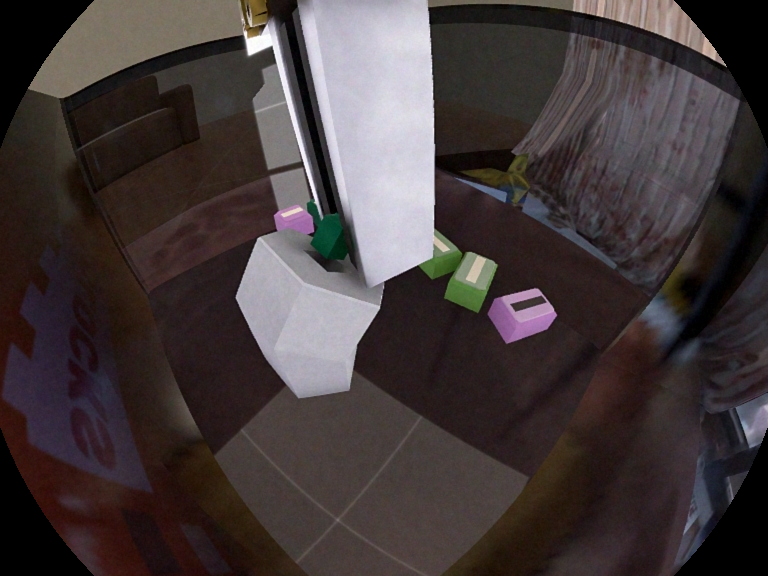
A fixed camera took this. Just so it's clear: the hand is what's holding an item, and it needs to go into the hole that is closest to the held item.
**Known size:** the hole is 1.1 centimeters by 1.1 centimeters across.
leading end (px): (326, 252)
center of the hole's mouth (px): (327, 261)
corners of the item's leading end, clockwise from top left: (309, 244), (327, 246), (343, 260), (326, 258)
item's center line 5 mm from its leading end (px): (334, 237)
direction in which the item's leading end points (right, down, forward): [-0.50, 0.81, 0.30]
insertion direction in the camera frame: [-0.50, 0.81, 0.29]
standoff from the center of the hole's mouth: 1.2 mm
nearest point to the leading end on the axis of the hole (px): (329, 258)
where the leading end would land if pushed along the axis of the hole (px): (325, 255)
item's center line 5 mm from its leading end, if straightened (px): (334, 237)
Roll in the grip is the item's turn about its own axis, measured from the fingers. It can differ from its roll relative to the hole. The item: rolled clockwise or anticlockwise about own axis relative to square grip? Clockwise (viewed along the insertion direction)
anticlockwise
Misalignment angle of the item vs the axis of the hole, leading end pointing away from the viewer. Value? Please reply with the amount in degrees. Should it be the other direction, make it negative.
1
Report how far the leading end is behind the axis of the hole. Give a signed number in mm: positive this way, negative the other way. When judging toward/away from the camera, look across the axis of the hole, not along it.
3.7
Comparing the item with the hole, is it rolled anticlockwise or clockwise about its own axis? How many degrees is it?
0 degrees
